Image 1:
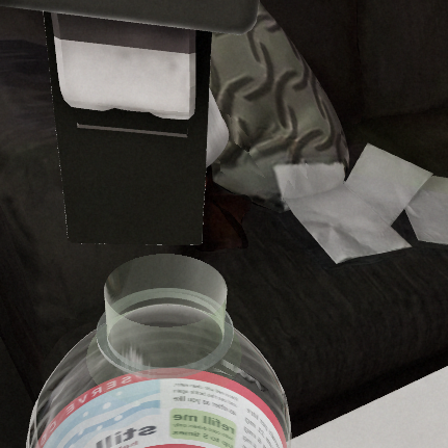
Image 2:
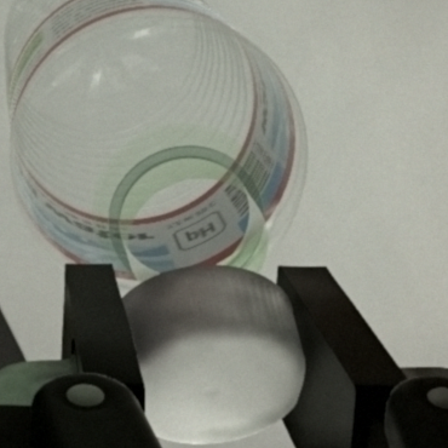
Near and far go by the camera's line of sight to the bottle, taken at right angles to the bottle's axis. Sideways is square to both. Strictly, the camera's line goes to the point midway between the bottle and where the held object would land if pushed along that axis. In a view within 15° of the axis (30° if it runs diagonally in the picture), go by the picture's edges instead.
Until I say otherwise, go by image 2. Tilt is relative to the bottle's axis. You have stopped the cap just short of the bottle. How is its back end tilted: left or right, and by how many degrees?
Left, 8.8°
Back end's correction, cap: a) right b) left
a
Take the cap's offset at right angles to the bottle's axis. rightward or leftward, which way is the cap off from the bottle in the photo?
leftward
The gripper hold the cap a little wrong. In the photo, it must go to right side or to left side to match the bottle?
Right side
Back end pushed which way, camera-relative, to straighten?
Toward the camera.
